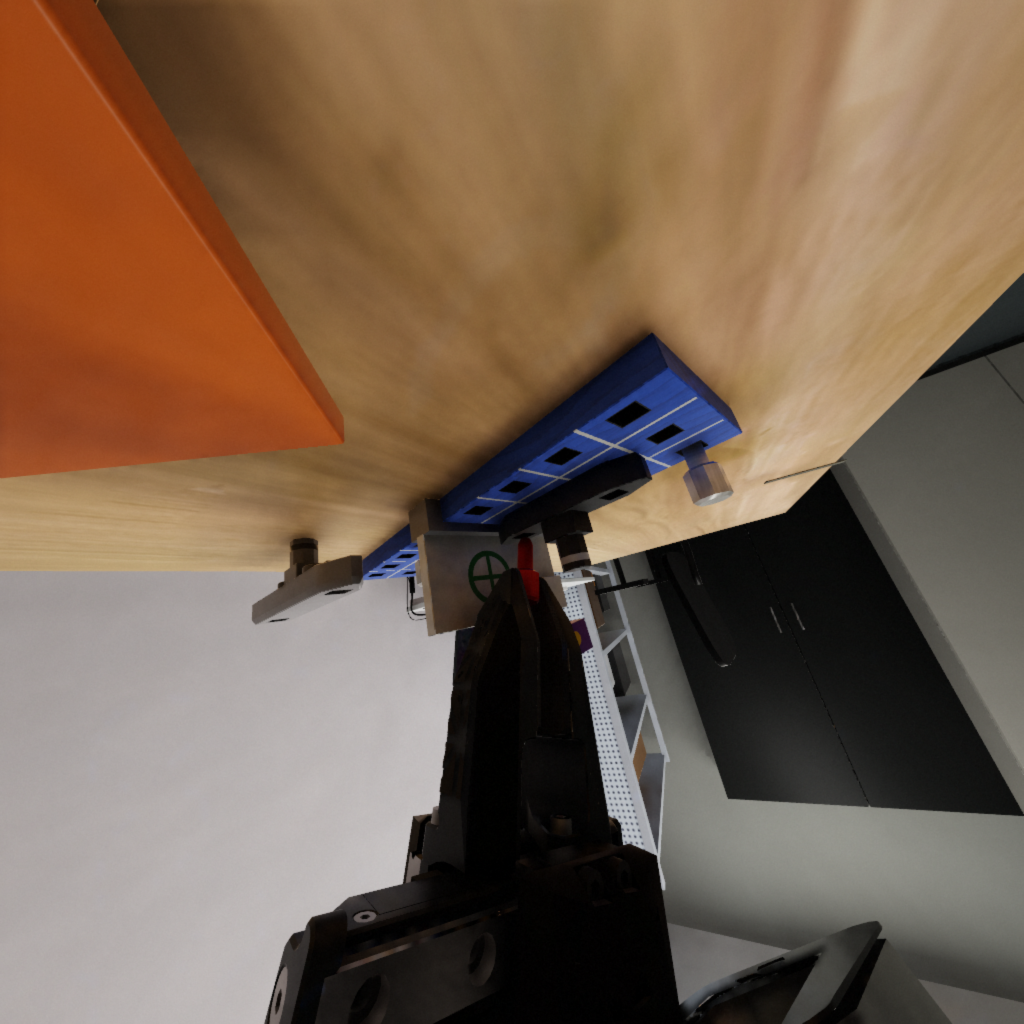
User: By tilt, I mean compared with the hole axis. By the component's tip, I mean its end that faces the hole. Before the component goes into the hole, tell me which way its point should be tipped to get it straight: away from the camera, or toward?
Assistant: Toward

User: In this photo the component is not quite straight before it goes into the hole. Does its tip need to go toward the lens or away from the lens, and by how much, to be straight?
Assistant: Toward the lens, 16°

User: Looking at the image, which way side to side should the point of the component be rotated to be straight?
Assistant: Left

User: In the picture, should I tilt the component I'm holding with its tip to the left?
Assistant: Yes

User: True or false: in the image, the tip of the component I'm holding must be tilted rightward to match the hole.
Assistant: False
